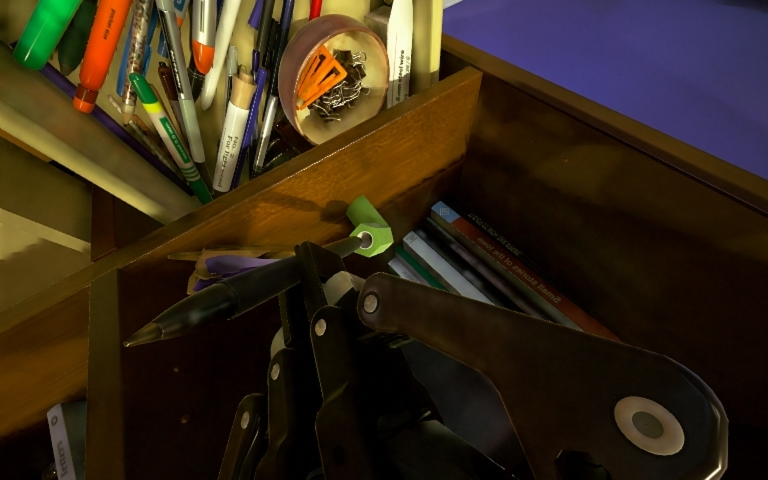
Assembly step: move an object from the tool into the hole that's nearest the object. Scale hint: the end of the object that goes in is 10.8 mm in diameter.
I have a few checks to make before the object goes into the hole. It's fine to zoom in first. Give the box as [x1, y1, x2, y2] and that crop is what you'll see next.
[300, 190, 400, 290]
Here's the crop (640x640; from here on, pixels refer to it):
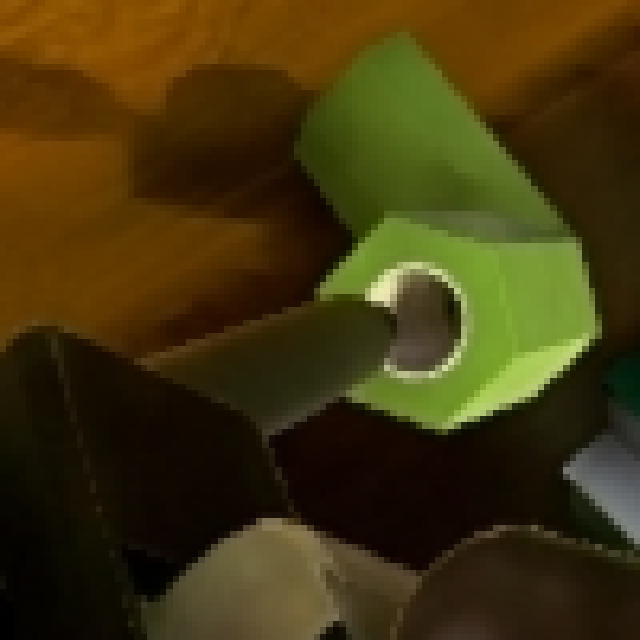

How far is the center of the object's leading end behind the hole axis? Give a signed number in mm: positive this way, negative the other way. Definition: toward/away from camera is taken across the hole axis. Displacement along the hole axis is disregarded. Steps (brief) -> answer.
Leading end at (376, 326), hole at (414, 321)
Gap along the axis ≈ 8.0 mm
Pushed straight in, it lands at (401, 322)
Its miss has a component of 12.7 px away from the viewer
Scale that way ≈ 7.52 px/mm
Offset = 12.7 / 7.52 = 1.7 mm
Final answer: +1.7

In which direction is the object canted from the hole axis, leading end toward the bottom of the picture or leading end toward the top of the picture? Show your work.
Leading end at (376, 326)
30 mm back along its center line: (282, 368)
If it were straight, that would be at (260, 346)
The difference has a component of 24.9 px toward the bottom of the picture
At about 9.96 px/mm, that's 24.9 / 9.96 = 2.5 mm
Its back end leans asin(2.5 / 30) = 5° that way, so its leading end points toward the top of the picture
Final answer: up

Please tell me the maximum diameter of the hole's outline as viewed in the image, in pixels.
105 px

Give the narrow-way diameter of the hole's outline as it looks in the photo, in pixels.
97 px

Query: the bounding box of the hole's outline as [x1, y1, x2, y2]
[365, 269, 463, 373]

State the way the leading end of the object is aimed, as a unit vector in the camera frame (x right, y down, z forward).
[0.21, -0.13, 0.97]

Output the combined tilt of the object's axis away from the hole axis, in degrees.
6°
